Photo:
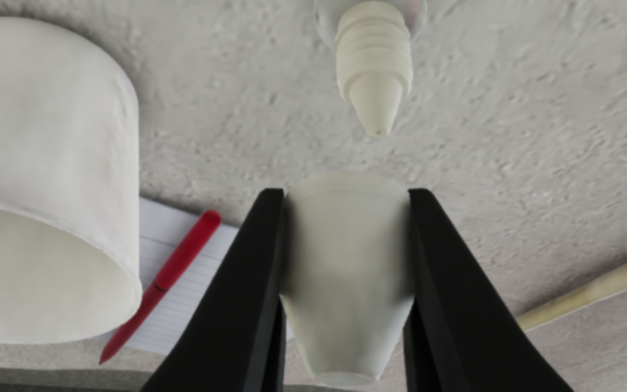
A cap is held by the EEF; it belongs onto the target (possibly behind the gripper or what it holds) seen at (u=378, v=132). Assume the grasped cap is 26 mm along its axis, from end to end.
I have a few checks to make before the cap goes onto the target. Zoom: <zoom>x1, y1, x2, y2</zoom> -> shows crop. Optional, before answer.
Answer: <zoom>70, 22, 440, 392</zoom>
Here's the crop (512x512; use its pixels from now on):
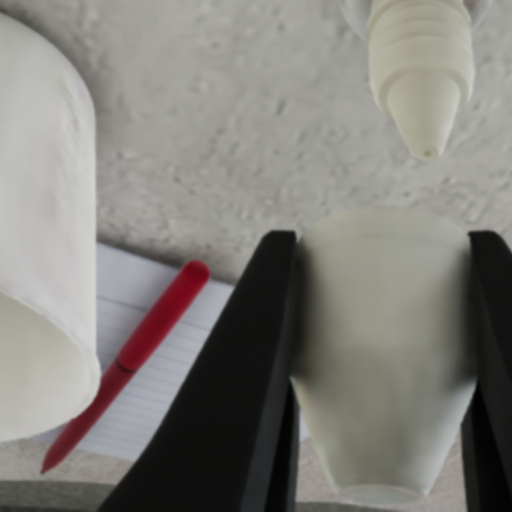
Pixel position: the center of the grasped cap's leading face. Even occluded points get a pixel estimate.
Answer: (385, 254)
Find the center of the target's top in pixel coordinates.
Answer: (427, 153)
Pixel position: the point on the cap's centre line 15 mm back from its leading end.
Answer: (382, 385)
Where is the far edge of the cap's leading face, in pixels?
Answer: (392, 296)
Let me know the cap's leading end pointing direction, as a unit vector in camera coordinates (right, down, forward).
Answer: [0.05, -0.85, 0.52]
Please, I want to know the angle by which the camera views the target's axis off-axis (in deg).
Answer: 49
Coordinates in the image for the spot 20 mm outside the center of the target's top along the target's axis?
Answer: (444, 295)
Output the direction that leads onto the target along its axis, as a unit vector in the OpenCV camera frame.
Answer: [-0.02, -0.82, 0.58]
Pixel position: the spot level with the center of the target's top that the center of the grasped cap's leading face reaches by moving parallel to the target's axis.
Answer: (378, 146)
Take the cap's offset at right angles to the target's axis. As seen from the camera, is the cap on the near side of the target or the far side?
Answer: near
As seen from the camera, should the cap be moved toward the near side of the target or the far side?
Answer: far
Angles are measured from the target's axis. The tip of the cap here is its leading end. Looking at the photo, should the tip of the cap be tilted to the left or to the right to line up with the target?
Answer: To the left.
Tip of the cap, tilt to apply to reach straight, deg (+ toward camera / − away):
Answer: -3°
